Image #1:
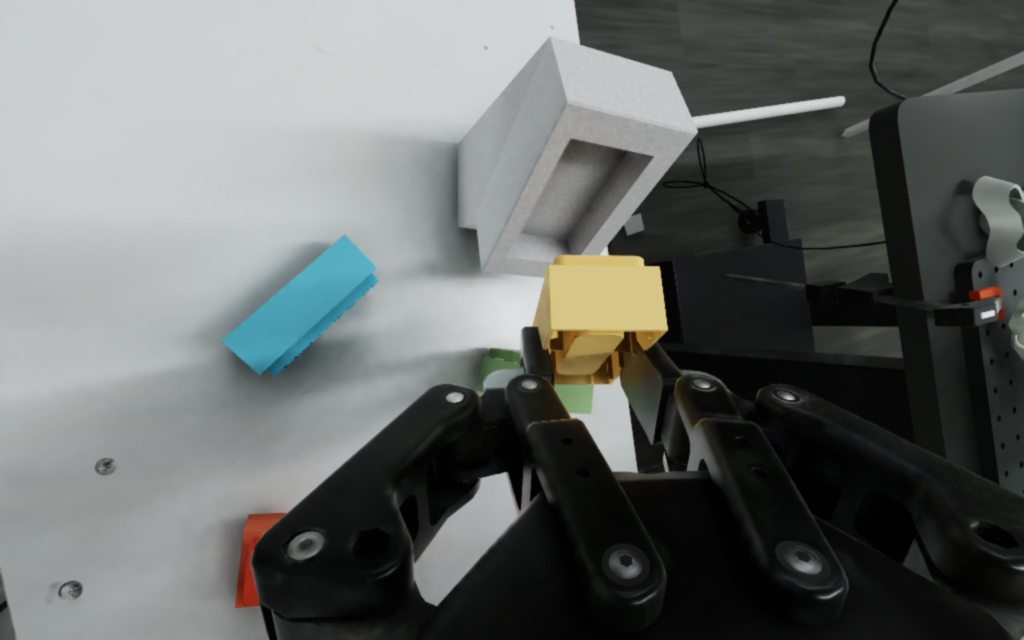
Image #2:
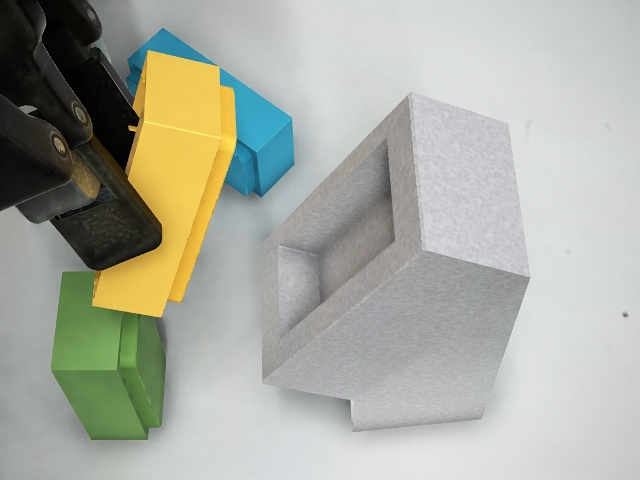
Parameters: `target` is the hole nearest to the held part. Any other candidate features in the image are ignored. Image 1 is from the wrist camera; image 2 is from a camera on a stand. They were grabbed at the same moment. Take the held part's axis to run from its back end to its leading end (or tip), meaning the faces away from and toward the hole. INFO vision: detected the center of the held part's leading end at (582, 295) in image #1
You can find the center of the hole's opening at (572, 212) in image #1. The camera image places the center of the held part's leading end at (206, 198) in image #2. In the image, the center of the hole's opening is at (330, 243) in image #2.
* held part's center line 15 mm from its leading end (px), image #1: (584, 336)
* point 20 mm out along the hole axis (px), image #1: (581, 254)
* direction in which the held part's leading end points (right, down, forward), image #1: [-0.01, -0.94, 0.35]
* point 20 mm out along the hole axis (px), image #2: (267, 227)
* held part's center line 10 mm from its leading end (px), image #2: (170, 191)
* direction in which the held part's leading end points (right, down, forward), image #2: [0.95, 0.18, 0.27]
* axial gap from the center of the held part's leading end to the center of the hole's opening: 38.6 mm
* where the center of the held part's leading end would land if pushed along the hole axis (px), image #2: (330, 230)
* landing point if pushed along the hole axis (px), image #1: (563, 210)

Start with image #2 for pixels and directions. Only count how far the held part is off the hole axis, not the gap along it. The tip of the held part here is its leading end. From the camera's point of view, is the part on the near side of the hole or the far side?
The far side.

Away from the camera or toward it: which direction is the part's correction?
Toward the camera.

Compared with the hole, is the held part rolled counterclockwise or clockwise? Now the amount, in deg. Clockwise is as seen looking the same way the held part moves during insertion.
17° counterclockwise

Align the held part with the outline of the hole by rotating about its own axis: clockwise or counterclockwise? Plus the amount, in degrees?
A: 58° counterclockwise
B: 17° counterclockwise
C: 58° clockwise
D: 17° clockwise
D

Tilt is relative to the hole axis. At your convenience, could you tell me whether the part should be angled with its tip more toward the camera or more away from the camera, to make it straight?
Away

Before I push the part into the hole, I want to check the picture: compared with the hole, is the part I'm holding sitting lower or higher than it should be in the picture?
higher

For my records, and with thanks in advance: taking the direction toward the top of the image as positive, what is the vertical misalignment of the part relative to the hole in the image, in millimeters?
+3.6 mm

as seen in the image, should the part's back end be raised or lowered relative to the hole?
it should be raised.

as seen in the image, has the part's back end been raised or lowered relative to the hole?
it's been lowered.
